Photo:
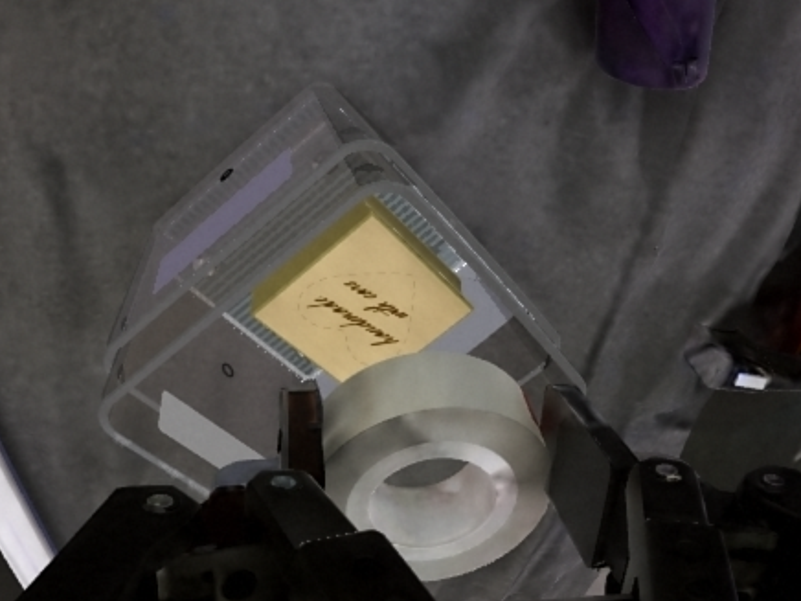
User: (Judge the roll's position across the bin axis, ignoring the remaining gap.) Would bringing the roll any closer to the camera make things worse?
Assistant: Yes
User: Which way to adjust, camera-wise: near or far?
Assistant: Far.
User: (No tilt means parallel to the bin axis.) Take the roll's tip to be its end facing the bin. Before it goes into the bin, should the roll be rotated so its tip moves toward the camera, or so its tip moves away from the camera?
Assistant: It should be rotated so its tip moves toward the camera.
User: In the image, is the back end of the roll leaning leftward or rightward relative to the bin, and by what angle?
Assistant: Leftward, 4°
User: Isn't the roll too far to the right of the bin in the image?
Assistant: Yes
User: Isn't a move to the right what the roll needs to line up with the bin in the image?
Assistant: No
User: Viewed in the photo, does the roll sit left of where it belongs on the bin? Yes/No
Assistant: No
